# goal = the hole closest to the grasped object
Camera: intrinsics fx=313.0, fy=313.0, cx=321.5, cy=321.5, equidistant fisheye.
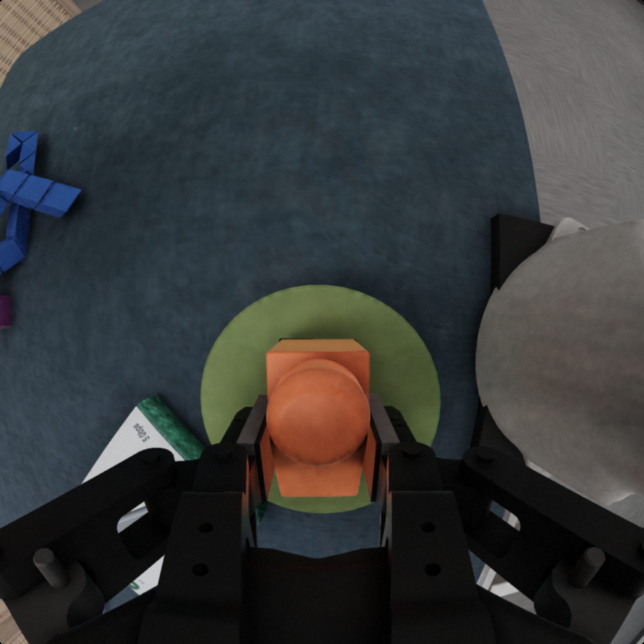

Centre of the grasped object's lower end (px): (318, 412)
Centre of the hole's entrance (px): (317, 412)
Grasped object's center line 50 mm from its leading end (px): (316, 469)
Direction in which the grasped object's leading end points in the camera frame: [0.00, -0.05, 1.00]
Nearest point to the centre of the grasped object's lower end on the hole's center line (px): (316, 415)
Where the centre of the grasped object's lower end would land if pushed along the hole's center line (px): (319, 409)

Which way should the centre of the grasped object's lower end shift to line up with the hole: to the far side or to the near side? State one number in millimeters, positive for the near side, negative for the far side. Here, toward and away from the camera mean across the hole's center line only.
-1.6

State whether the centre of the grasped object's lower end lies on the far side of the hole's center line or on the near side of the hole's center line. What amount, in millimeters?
Near side, 1.6 mm

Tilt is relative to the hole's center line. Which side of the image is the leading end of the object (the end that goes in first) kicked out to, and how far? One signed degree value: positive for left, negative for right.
3°

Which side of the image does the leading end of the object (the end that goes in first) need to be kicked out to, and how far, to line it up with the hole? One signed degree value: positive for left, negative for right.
-3°

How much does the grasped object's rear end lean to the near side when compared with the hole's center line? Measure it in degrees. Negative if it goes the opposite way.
0

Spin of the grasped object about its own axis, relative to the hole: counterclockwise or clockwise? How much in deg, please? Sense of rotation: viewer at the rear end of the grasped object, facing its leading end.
Counterclockwise, 1°

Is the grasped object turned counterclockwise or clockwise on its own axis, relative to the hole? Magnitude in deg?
Counterclockwise, 1°
